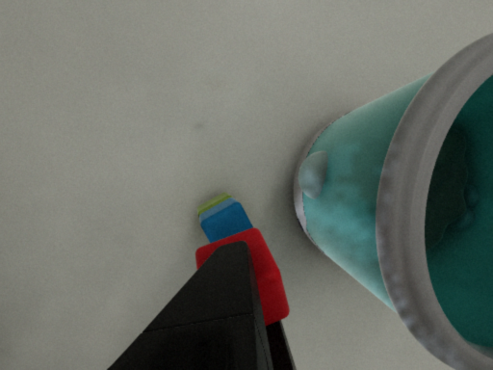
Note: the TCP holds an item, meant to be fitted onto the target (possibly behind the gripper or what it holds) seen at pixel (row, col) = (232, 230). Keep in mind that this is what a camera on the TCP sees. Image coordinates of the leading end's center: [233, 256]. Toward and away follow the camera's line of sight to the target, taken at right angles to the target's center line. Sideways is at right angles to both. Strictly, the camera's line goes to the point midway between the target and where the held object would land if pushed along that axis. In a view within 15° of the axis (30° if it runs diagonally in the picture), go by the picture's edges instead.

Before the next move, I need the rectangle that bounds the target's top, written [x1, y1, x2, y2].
[200, 202, 259, 262]
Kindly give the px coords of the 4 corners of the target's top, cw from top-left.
[200, 224], [239, 202], [259, 239], [221, 262]
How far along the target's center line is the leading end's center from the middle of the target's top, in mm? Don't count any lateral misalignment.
38.2 mm
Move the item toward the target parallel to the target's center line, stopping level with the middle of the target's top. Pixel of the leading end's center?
[222, 232]
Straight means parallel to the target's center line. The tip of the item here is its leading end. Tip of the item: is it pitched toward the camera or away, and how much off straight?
Toward, 21°
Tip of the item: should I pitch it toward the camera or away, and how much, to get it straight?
Away, 21°
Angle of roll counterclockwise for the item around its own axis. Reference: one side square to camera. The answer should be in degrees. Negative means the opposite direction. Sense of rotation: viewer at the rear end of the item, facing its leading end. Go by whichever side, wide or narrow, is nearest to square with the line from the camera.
3
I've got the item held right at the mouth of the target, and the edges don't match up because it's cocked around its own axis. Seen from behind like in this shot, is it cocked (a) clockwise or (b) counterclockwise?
a
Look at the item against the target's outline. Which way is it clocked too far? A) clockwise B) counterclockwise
A
